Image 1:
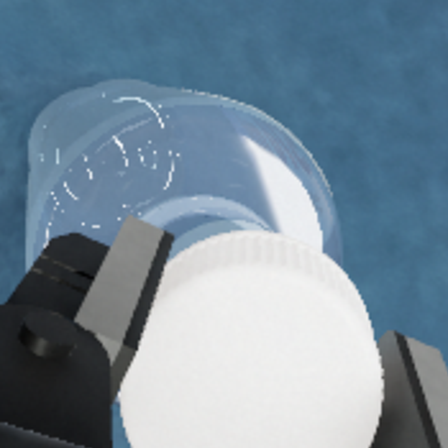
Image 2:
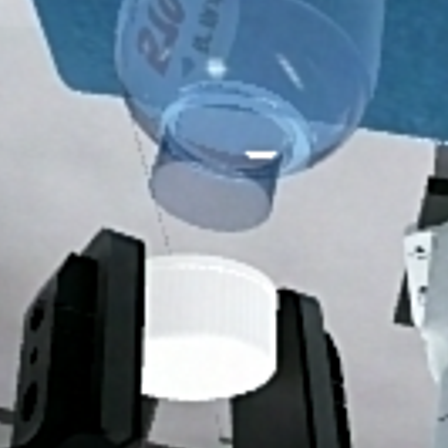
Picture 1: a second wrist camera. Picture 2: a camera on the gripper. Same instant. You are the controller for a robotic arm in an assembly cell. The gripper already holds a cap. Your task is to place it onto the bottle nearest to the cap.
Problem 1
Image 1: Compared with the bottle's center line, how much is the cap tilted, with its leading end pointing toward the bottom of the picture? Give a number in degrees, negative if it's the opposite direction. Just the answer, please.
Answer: -3.0
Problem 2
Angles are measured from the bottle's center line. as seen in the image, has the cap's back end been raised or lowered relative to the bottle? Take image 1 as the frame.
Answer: it's been lowered.
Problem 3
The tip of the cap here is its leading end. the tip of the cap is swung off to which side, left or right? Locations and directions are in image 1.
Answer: right
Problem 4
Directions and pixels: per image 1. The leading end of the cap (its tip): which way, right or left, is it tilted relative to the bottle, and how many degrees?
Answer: Right, 12.3°
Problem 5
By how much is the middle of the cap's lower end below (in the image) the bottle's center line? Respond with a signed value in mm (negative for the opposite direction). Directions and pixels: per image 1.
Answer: -0.3
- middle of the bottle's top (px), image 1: (200, 291)
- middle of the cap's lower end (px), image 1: (250, 350)
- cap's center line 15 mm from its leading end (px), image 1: (252, 395)
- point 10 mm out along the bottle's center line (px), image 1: (211, 306)
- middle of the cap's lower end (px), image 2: (190, 296)
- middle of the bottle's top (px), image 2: (233, 144)
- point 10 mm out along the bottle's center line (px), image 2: (222, 183)
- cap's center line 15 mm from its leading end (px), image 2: (187, 372)
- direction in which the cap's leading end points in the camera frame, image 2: [0.05, -0.87, 0.50]
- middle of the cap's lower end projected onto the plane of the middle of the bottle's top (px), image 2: (230, 144)
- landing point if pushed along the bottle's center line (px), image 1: (202, 289)
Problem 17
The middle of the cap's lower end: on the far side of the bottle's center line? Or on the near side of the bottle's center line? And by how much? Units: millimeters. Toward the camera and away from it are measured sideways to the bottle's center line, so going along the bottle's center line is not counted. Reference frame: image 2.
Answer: far side, 0.3 mm
